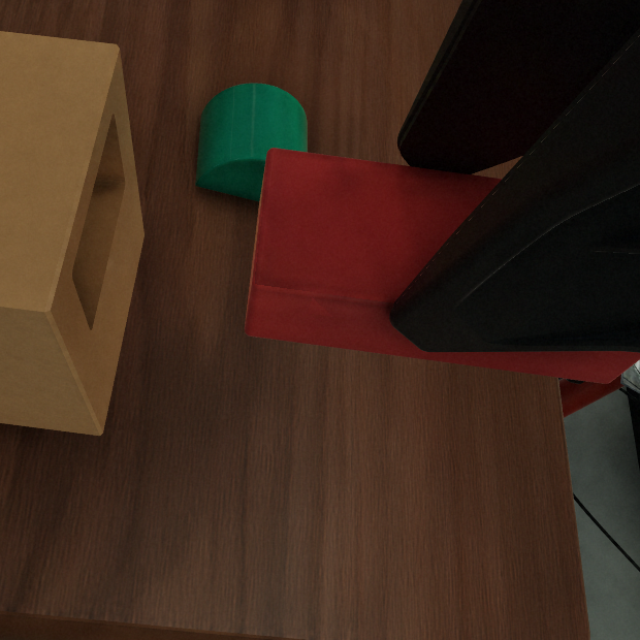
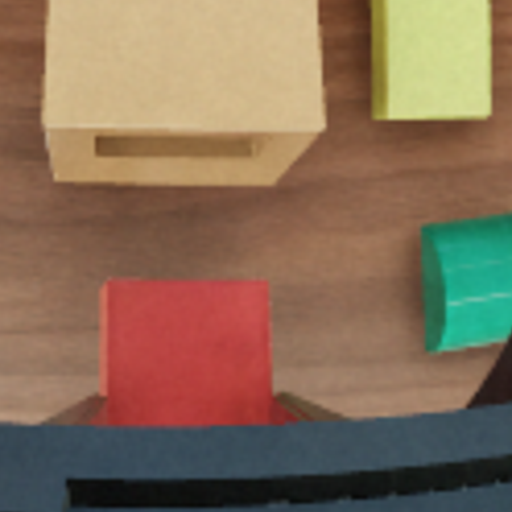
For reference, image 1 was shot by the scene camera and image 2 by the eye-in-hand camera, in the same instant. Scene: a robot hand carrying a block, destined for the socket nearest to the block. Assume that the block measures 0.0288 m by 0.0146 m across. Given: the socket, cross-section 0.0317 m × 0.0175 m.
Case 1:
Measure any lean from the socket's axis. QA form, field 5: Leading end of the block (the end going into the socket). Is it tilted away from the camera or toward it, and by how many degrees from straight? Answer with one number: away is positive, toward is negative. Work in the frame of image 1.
-1.7°
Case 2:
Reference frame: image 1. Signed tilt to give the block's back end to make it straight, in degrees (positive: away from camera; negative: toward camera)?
-1.7°
